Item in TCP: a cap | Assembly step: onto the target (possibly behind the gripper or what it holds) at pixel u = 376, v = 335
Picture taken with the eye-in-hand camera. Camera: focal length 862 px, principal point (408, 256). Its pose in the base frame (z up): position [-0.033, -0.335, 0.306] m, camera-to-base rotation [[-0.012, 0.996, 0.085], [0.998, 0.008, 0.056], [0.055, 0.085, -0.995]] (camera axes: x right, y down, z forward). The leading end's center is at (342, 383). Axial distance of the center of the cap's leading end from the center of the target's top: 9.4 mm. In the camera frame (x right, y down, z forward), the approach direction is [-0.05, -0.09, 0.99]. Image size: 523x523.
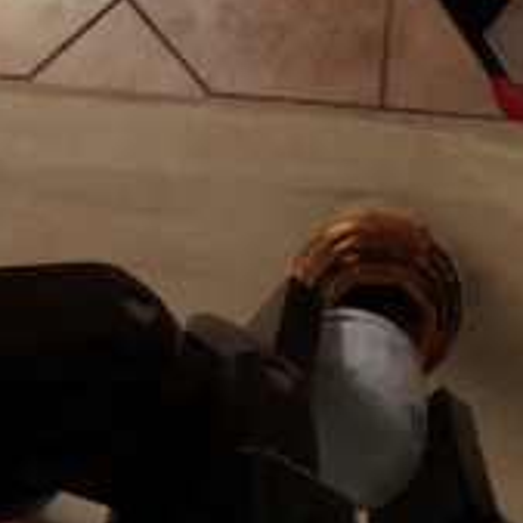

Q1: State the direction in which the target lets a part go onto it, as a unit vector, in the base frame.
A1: [0.00, 0.00, -1.00]

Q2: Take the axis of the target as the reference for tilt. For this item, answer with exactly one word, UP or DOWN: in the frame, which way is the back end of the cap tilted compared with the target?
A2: DOWN

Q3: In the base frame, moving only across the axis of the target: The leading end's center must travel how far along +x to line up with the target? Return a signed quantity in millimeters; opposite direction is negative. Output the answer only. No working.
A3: -7

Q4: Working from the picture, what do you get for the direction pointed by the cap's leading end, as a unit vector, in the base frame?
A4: [-0.25, 0.00, -0.97]

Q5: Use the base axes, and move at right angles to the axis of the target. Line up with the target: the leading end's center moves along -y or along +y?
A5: +y

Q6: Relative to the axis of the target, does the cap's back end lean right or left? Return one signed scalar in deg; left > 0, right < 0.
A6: 0

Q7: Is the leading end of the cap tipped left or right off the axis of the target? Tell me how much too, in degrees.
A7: 0°

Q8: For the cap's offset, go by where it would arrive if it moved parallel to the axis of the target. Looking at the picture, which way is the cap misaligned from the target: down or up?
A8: Down

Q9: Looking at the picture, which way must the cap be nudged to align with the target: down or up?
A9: Up
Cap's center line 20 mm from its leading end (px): (339, 443)
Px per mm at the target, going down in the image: 5.2
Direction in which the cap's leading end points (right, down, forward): [-0.05, -0.33, 0.94]
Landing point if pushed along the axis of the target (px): (343, 372)
